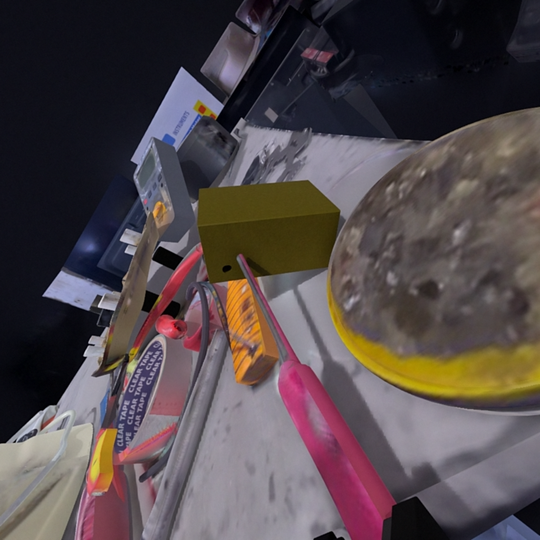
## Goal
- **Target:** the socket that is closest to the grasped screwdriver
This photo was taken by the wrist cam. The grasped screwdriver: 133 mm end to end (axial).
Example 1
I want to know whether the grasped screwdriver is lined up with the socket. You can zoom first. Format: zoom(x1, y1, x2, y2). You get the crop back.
zoom(190, 200, 290, 300)
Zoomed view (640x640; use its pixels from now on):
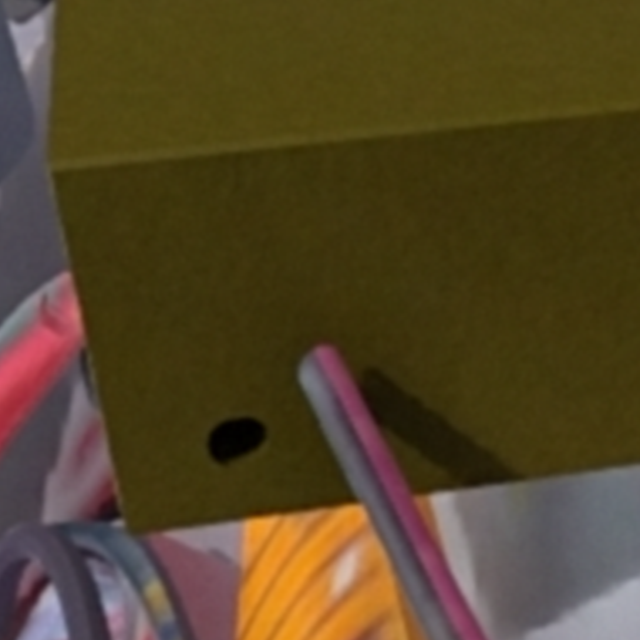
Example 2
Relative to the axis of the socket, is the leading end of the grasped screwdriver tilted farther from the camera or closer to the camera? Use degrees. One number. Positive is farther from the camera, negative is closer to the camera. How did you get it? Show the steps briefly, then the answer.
Leading end at (317, 364)
20 mm back along its center line: (421, 553)
If it were straight, that would be at (349, 527)
The difference has a component of 47.6 px farther from the camera
At about 11.03 px/mm, that's 47.6 / 11.03 = 4.3 mm
Its rear end leans asin(4.3 / 20) = 12° that way, so its leading end points closer to the camera
So: -12
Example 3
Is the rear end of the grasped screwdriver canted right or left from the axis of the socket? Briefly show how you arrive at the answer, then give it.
Leading end at (317, 364)
20 mm back along its center line: (421, 553)
If it were straight, that would be at (349, 527)
The difference has a component of 69.3 px right
At about 14.53 px/mm, that's 69.3 / 14.53 = 4.8 mm
Its rear end leans asin(4.8 / 20) = 14° that way, so its leading end points left
So: Right
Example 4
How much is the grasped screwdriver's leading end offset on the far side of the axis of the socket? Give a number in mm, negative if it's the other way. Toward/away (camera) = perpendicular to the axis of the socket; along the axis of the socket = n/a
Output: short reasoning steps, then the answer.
Leading end at (317, 364), socket at (238, 442)
Gap along the axis ≈ 1.7 mm
Pushed straight in, it lands at (315, 352)
Its miss has a component of 77.6 px closer to the camera
Scale that way ≈ 10.32 px/mm
Offset = 77.6 / 10.32 = 7.5 mm
So: -7.5
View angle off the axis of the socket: 36°
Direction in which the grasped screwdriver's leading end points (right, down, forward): [-0.43, -0.69, 0.57]
